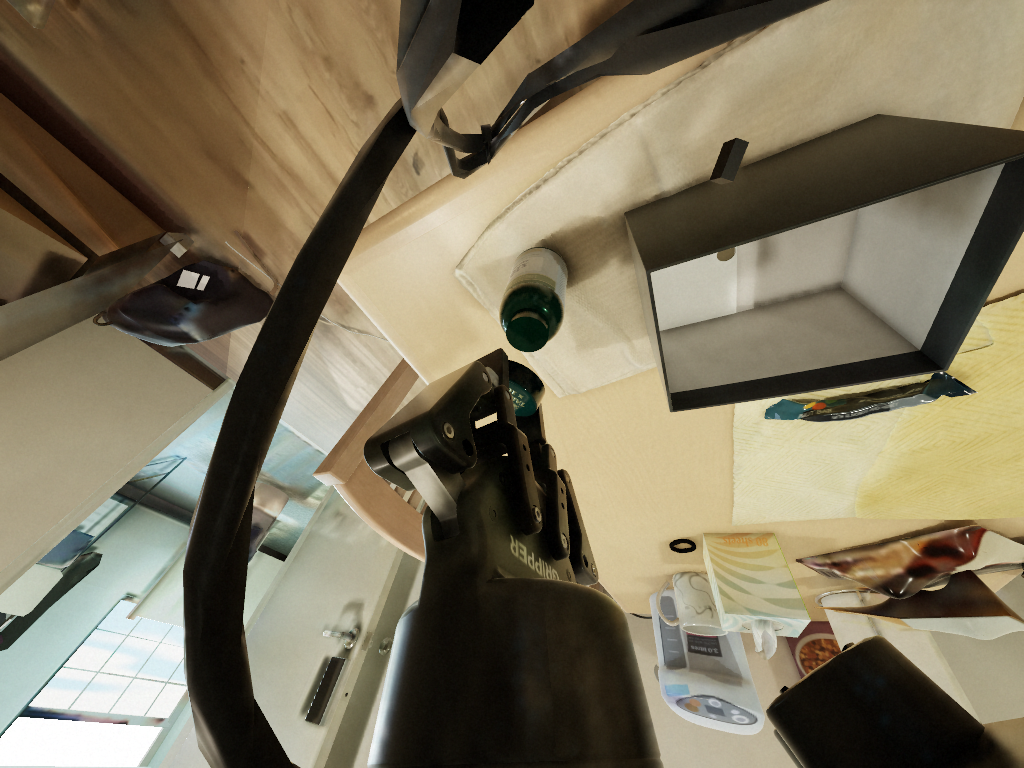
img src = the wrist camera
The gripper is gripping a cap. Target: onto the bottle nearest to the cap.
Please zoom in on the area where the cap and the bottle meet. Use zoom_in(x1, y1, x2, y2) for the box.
zoom_in(470, 290, 600, 420)
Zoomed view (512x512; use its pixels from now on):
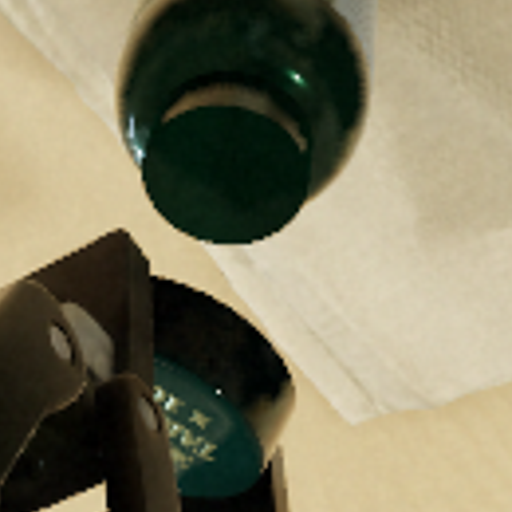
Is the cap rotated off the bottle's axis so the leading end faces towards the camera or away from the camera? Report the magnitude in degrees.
13° towards
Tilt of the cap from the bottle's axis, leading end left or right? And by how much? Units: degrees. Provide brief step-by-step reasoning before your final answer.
Leading end at x=182, y=358
10 mm back along its center line: x=156, y=405
If it were straight, that would be at x=173, y=401
The difference has a component of 16.8 px left
At about 6.37 px/mm, that's 16.8 / 6.37 = 2.6 mm
Its tail end leans asin(2.6 / 10) = 15° that way, so its leading end points right
Answer: 15° right
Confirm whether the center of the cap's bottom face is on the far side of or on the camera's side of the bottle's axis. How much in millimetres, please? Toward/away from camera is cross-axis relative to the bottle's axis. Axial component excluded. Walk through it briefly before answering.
Leading end at x=182, y=358, bottle at x=224, y=178
Gap along the axis ≈ 39.6 mm
Pushed straight on, it lands at x=213, y=212
Its miss has a component of 36.2 px away from the camera
Scale that way ≈ 4.47 px/mm
Offset = 36.2 / 4.47 = 8.1 mm
Answer: 8.1 mm to the far side
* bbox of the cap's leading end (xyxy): [73, 270, 296, 436]
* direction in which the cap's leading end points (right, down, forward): [0.43, -0.74, 0.52]
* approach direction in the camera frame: [0.15, -0.68, 0.71]
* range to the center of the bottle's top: 22.8 cm
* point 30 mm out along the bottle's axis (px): x=202, y=284
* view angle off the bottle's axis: 35°
